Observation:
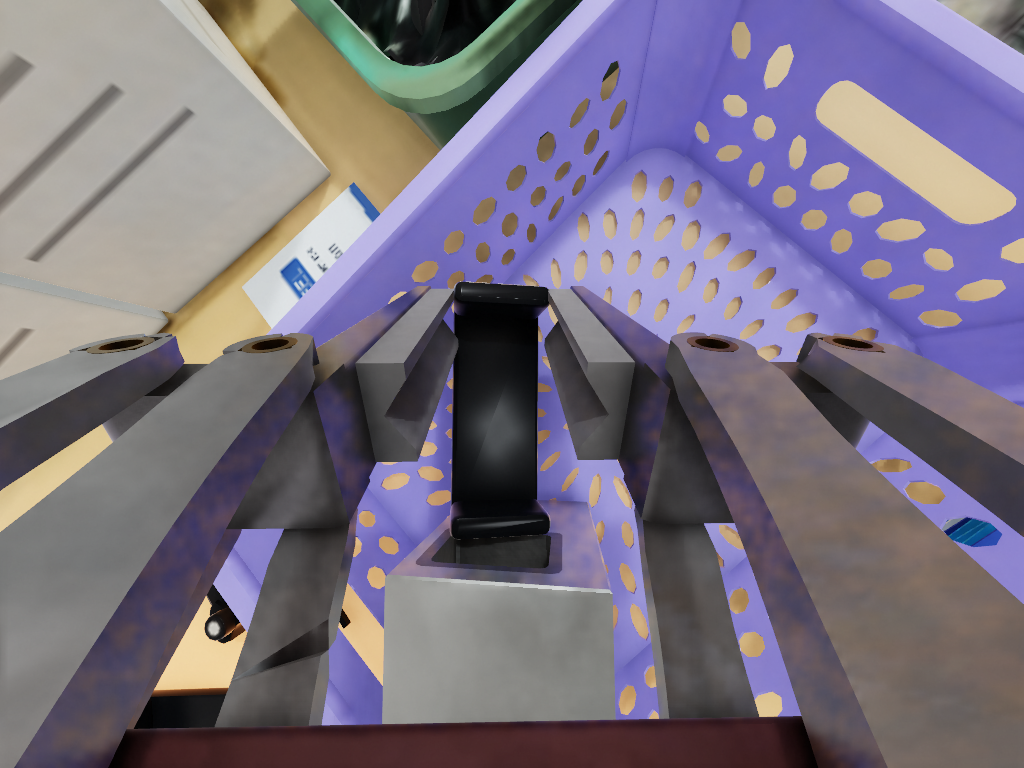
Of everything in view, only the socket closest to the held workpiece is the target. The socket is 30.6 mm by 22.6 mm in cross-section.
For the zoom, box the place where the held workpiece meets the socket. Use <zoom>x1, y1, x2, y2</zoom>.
<zoom>220, 190, 690, 660</zoom>
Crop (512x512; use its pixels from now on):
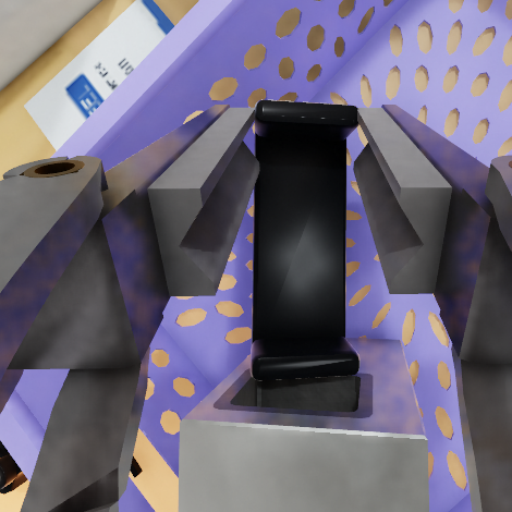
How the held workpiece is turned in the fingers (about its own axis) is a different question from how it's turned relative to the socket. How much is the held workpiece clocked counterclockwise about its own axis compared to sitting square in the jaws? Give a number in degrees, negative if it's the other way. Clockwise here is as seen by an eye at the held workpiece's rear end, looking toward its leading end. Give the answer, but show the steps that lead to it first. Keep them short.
Across its leading end, its midline runs from (250, 368) to (351, 363)
Square in the fingers, that would run from (251, 366) to (352, 366)
So it's rolled about 8° counterclockwise
Final answer: +8
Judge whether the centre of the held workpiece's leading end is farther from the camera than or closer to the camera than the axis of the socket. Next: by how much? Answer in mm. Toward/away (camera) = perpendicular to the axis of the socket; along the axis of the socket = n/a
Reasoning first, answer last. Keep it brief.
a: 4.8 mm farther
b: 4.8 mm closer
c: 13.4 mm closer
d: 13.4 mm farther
Leading end at (302, 366), socket at (300, 389)
Gap along the axis ≈ 1.3 mm
Pushed straight in, it lands at (302, 371)
Its miss has a component of 18.1 px farther from the camera
Scale that way ≈ 1.35 px/mm
Offset = 18.1 / 1.35 = 13.4 mm
Final answer: d
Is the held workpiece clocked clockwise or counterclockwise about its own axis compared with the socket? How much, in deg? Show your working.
Across its leading end, its midline runs from (250, 368) to (351, 363)
Matched to the socket, that would run from (253, 363) to (352, 369)
So it's rolled about 17° counterclockwise
Final answer: 17 degrees counterclockwise
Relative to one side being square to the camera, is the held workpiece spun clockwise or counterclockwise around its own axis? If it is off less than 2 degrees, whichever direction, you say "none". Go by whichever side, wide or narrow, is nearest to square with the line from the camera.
Counterclockwise
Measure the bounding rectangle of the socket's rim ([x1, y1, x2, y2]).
[226, 371, 360, 412]
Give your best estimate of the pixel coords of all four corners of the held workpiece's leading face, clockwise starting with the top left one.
(251, 356), (343, 352), (361, 377), (250, 384)
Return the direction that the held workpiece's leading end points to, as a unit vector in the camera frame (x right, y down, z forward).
[-0.01, 1.00, -0.05]
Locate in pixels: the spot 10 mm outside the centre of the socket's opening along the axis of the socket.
(300, 349)
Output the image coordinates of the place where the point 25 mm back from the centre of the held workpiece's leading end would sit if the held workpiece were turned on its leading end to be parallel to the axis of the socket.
(302, 280)
